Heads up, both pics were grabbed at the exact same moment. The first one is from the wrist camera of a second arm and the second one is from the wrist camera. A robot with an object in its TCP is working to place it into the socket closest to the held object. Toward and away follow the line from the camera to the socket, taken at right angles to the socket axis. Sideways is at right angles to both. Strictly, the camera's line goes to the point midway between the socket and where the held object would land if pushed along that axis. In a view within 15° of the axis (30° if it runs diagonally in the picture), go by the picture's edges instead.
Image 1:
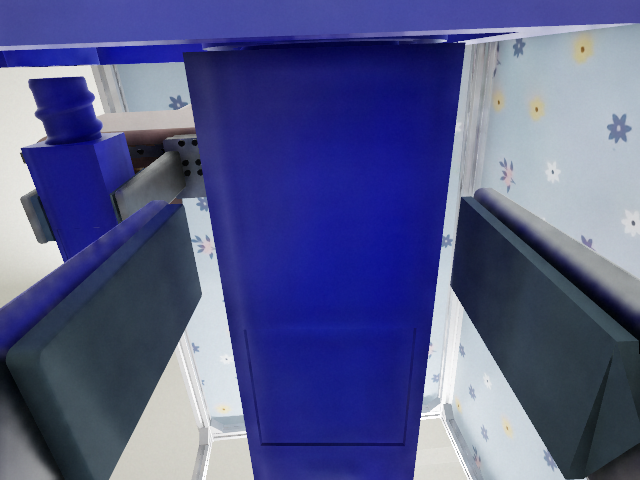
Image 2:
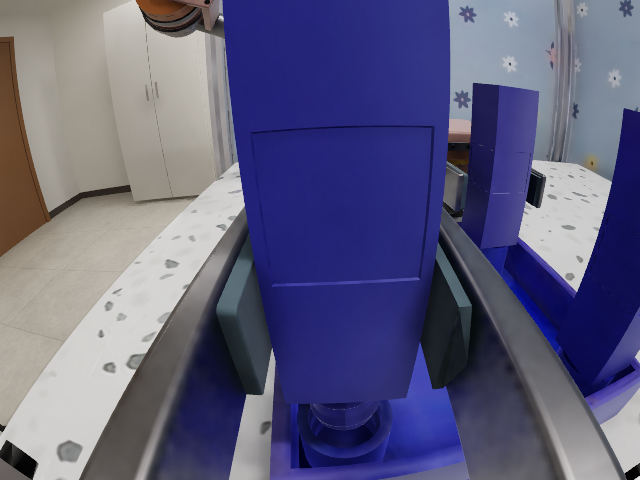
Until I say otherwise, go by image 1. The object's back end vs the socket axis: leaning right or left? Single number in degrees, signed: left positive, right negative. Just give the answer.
-1

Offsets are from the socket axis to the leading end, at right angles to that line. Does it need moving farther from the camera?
Yes.

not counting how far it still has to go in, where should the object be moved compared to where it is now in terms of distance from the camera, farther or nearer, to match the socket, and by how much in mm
farther, 1.4 mm
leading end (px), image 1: [56, 77]
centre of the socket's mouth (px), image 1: [56, 65]
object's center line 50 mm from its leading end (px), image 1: [92, 191]
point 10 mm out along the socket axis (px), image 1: [64, 91]
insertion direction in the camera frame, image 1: [-0.03, -0.90, -0.43]
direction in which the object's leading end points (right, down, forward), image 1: [-0.04, -0.90, -0.43]
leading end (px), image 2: [343, 405]
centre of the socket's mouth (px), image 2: [344, 415]
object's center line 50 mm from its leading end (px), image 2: [342, 288]
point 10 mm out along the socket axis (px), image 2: [344, 400]
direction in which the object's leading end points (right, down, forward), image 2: [0.05, 0.88, 0.48]
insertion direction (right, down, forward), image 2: [0.06, 0.88, 0.47]
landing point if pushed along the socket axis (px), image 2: [343, 411]
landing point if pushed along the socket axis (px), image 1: [53, 65]
